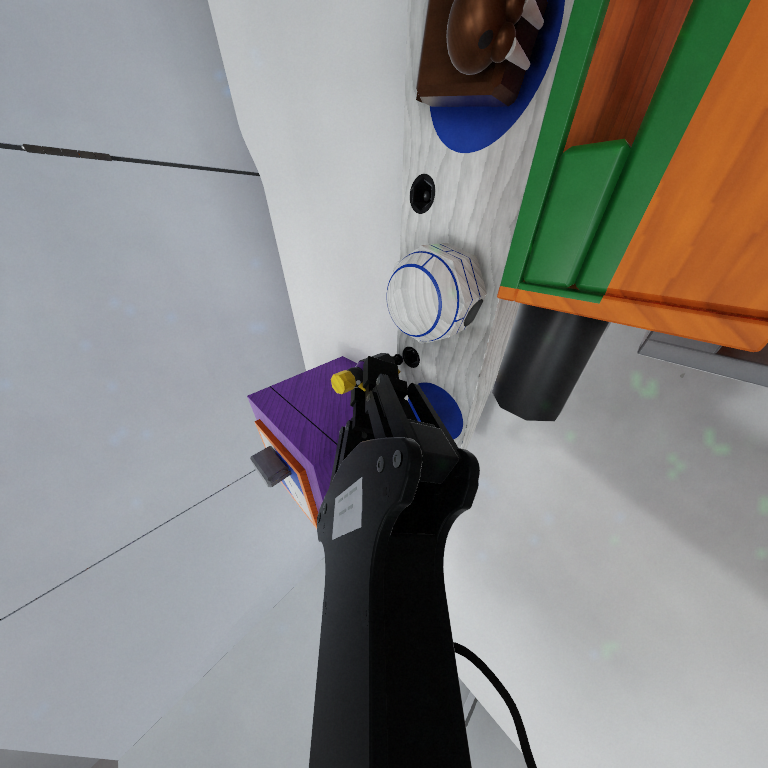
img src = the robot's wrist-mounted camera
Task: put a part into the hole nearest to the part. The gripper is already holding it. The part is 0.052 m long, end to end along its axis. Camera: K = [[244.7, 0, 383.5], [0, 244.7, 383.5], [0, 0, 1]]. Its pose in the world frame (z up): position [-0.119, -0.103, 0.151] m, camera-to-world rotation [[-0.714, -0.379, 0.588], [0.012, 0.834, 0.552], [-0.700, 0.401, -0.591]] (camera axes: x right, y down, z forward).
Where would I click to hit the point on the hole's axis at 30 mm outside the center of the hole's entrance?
(376, 375)
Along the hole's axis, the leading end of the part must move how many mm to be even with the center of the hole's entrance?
1.3 mm
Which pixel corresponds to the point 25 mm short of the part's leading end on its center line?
(373, 369)
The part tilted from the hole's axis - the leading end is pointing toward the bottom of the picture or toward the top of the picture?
down
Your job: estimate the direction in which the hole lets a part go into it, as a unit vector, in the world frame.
[0.00, 0.00, -1.00]
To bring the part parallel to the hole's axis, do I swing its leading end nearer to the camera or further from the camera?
nearer
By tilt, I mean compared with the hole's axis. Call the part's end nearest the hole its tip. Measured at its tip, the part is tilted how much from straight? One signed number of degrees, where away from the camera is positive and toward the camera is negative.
+7°
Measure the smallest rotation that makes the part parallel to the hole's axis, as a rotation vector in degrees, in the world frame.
[-7, 3, 0]
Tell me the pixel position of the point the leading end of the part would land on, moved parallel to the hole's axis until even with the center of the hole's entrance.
(401, 357)
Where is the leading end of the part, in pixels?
(400, 358)
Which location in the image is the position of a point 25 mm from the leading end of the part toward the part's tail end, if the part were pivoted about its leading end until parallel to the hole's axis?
(371, 373)
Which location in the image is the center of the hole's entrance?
(410, 357)
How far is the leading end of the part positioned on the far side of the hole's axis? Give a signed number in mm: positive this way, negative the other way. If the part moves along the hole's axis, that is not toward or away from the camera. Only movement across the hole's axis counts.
7.8
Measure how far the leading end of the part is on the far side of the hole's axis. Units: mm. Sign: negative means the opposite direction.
7.8
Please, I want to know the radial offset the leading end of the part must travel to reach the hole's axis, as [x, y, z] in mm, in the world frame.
[-7.6, -3.1, 0.0]
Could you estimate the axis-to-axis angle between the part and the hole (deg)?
8
